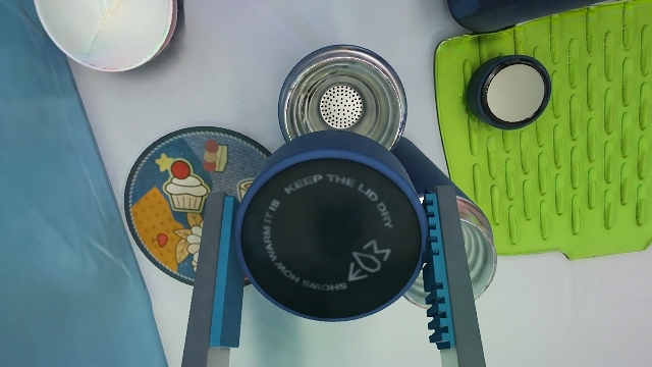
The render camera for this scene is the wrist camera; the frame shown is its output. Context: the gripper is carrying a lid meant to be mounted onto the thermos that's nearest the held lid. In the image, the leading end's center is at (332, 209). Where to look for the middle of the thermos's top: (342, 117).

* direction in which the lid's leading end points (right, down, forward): [0.04, -0.35, 0.94]
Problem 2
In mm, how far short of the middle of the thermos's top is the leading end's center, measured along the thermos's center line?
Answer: Unclear from nearly end-on: about 22 to 41 mm. A side view would settle it.
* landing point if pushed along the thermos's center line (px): (333, 187)
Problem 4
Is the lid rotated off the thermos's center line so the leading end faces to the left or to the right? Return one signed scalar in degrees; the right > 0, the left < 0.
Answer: +1
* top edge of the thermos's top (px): (343, 55)
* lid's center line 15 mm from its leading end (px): (331, 227)
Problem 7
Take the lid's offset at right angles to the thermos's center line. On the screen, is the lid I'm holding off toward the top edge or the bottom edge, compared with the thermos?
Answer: bottom
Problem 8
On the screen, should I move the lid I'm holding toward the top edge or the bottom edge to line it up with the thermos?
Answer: top
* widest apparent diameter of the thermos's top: 120 px
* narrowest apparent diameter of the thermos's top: 118 px
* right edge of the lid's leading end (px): (414, 210)
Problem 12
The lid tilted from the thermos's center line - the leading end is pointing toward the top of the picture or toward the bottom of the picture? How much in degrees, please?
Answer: 4° up
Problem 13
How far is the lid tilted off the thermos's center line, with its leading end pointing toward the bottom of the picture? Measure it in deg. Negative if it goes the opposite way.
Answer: -4
